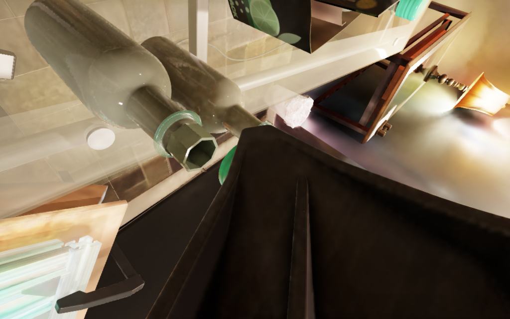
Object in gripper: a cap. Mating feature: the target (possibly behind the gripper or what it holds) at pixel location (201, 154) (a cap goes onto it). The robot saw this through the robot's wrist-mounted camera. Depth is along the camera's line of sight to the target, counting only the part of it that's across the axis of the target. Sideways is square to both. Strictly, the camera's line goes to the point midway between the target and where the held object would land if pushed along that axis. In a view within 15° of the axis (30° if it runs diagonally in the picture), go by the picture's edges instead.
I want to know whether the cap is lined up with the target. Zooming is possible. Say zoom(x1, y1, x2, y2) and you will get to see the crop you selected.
zoom(130, 80, 290, 240)
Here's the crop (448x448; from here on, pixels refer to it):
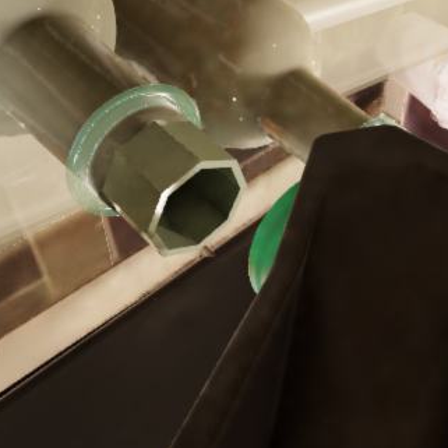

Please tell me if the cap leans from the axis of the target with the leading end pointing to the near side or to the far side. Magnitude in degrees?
Far side, 17 degrees

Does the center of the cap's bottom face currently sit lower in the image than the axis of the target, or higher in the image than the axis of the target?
Higher
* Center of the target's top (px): (199, 208)
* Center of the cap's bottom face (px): (321, 240)
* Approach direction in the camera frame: [-0.71, -0.57, 0.41]
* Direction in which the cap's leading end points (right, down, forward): [-0.58, -0.48, 0.66]
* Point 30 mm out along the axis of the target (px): (325, 322)
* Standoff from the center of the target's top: 20.7 mm
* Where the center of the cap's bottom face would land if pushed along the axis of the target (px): (235, 167)
